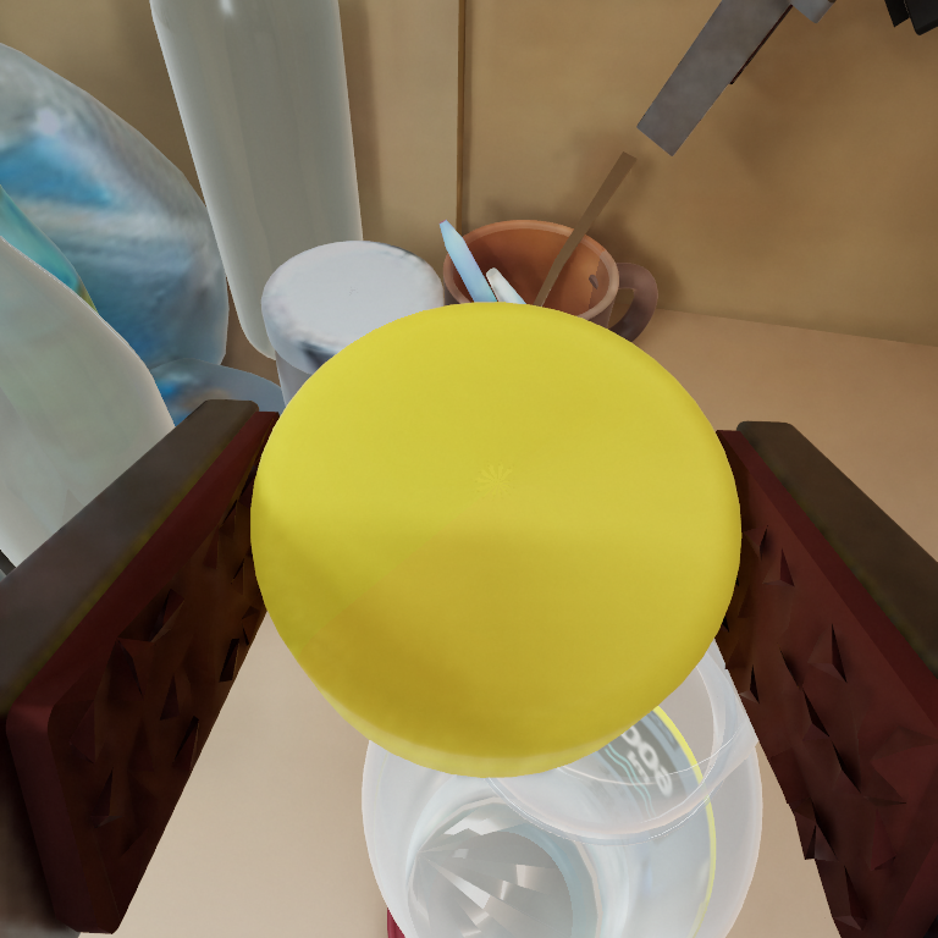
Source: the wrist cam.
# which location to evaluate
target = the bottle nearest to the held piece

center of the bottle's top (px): [617, 636]
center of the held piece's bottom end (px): [488, 559]
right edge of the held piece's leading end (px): [689, 618]
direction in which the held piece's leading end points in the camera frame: [-0.01, 0.46, 0.89]
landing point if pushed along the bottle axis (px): [482, 634]
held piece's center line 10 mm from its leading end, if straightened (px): [494, 500]
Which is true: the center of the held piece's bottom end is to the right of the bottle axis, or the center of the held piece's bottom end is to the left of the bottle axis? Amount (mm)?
15.4 mm left
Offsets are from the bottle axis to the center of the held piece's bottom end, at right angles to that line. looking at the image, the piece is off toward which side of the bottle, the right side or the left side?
the left side
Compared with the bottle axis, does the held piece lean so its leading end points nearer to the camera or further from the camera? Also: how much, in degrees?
11 degrees further
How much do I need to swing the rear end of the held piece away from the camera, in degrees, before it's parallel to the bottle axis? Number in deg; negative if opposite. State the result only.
11
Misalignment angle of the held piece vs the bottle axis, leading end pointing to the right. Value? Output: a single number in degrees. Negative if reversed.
-3
